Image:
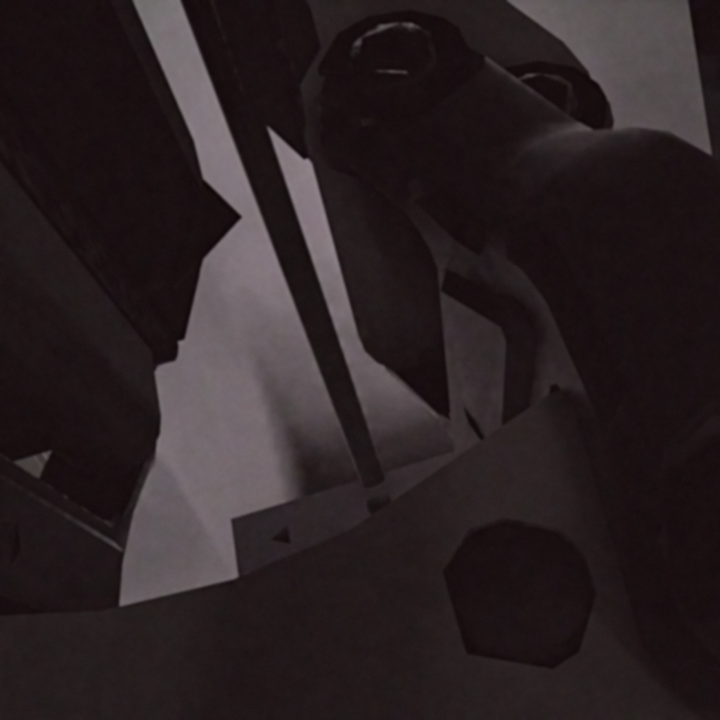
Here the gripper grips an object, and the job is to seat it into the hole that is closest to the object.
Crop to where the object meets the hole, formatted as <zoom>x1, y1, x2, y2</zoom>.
<zoom>290, 400, 440, 550</zoom>
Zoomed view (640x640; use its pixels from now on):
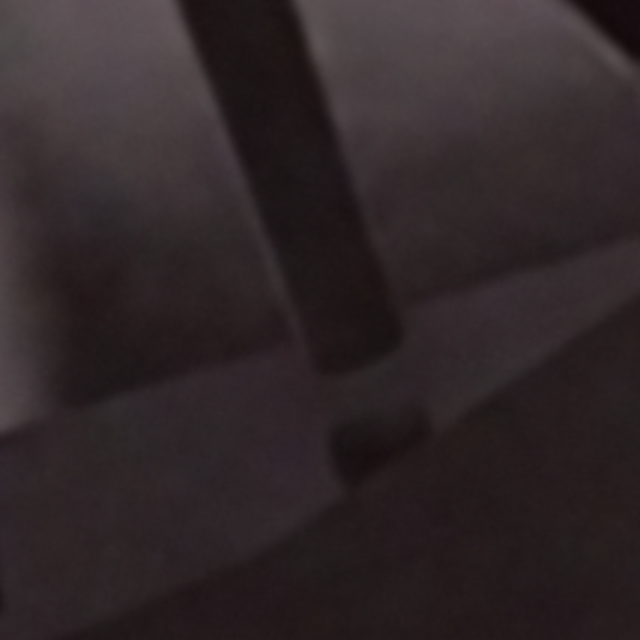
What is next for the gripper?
Roll the object 6° clockwise, as seen from its tail end. Then slide it straight in.
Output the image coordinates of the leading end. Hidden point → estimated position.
[352, 337]
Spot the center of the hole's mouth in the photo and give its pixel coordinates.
[384, 455]
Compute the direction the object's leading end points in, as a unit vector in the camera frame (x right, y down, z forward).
[0.19, 0.61, 0.77]
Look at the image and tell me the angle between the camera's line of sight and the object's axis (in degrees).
31°
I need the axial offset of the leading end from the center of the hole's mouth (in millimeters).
13 mm
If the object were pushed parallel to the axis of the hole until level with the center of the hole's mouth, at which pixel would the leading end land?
[393, 454]
